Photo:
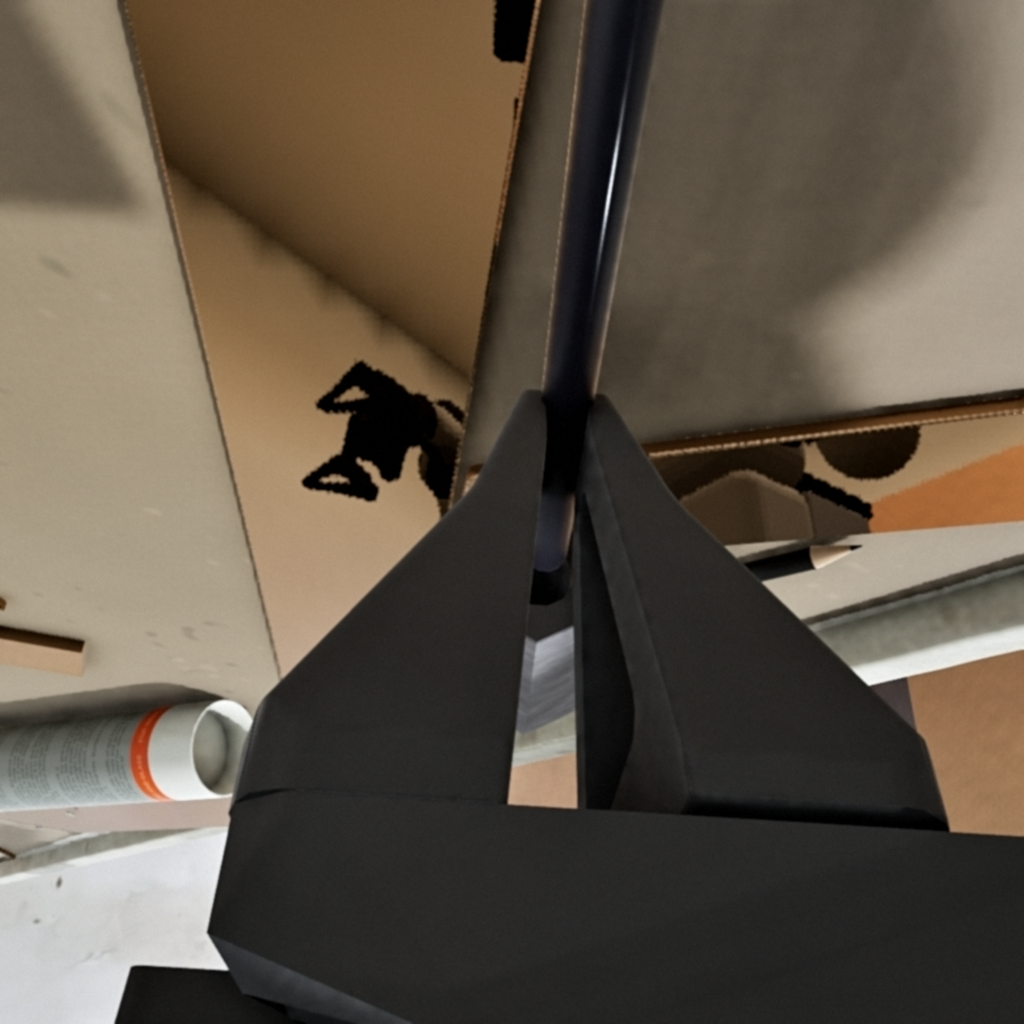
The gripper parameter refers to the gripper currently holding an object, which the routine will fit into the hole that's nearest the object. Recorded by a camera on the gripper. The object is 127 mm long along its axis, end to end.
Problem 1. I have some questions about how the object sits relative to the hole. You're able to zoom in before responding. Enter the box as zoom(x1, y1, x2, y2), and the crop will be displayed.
zoom(430, 430, 630, 630)
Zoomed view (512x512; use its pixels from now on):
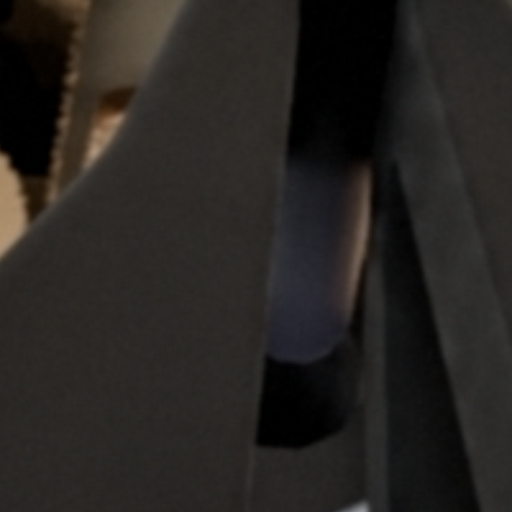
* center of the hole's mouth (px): [283, 373]
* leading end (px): [293, 326]
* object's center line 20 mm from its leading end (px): [319, 143]
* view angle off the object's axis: 34 deg
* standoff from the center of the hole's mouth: 4 mm
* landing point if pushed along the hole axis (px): [290, 350]

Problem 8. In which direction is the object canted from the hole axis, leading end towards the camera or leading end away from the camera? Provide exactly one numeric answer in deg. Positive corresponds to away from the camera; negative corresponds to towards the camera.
-8

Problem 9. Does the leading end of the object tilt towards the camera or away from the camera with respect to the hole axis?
towards
